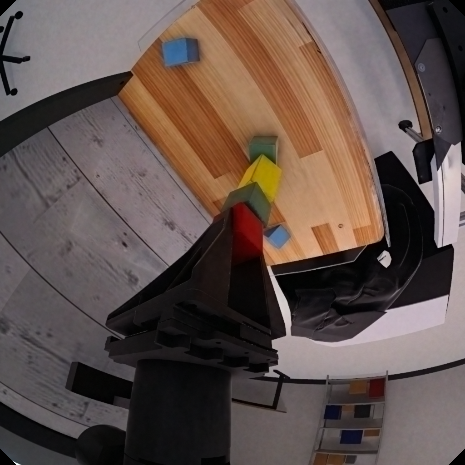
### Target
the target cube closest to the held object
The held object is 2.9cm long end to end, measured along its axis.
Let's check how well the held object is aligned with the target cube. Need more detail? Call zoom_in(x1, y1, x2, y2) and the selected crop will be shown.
zoom_in(190, 170, 290, 270)
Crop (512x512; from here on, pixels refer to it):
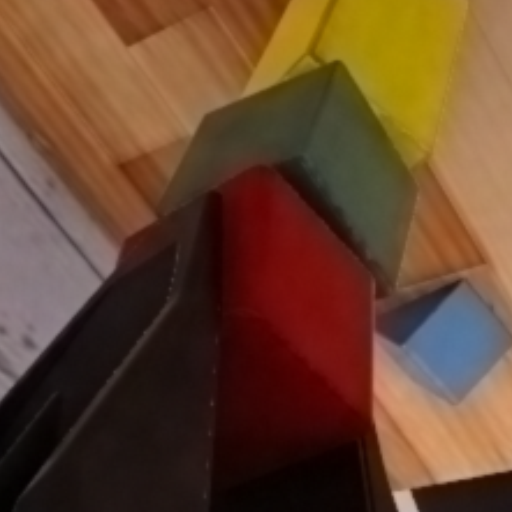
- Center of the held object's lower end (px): (247, 261)
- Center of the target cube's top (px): (272, 254)
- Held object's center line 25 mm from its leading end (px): (232, 386)
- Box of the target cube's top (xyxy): [148, 153, 398, 340]
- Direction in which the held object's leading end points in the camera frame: [0.10, -0.72, 0.69]
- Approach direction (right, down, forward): [0.28, -0.68, 0.68]
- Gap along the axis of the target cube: 0.0050 m
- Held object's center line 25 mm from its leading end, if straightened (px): (200, 378)
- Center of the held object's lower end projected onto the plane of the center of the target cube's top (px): (255, 241)

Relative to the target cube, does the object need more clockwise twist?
Yes.

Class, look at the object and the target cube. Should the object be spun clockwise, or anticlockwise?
clockwise

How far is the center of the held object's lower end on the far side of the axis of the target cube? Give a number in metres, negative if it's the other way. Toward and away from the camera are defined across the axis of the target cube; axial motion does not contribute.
-0.0014

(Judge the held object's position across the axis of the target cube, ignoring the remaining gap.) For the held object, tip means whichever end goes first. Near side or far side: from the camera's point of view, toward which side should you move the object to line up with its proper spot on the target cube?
Far side

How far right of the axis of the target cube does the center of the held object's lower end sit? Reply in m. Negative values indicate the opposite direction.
-0.0032

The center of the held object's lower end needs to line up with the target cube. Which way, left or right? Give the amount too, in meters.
Right, 0.0032 m

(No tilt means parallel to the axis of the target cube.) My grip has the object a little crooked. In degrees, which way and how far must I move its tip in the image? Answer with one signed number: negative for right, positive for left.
-10.4°

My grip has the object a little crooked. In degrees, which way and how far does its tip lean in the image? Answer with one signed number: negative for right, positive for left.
10.4°
